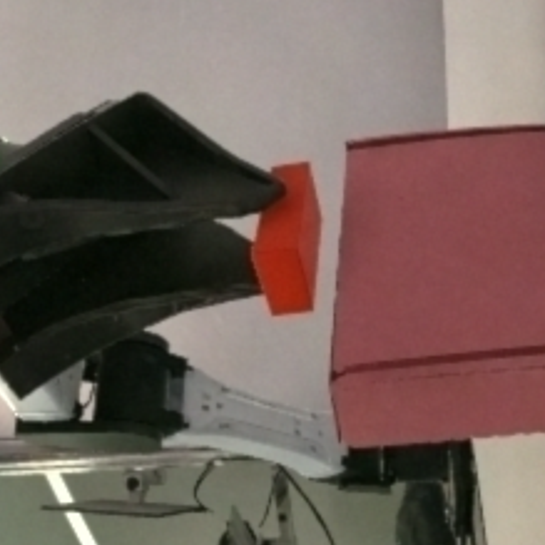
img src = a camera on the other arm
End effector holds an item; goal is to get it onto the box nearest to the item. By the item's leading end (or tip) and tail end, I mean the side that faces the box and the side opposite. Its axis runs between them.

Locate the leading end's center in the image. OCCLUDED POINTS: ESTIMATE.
[311, 231]
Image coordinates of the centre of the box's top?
[342, 268]
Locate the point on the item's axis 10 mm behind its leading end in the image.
[280, 235]
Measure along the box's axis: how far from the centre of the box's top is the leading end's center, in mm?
9 mm
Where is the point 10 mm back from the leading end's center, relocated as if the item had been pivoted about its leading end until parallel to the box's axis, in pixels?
[280, 234]
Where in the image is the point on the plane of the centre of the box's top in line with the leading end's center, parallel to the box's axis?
[339, 229]
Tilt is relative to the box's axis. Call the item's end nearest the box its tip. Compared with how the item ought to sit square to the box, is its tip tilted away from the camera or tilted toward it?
Toward it
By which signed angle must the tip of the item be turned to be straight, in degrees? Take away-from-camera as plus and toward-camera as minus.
+2°
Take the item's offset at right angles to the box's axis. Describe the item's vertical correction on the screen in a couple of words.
Move it down
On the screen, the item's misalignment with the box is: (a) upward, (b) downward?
(a) upward
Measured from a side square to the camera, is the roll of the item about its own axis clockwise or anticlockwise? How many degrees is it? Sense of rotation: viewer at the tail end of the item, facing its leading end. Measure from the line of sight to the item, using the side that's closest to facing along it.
clockwise, 34 degrees
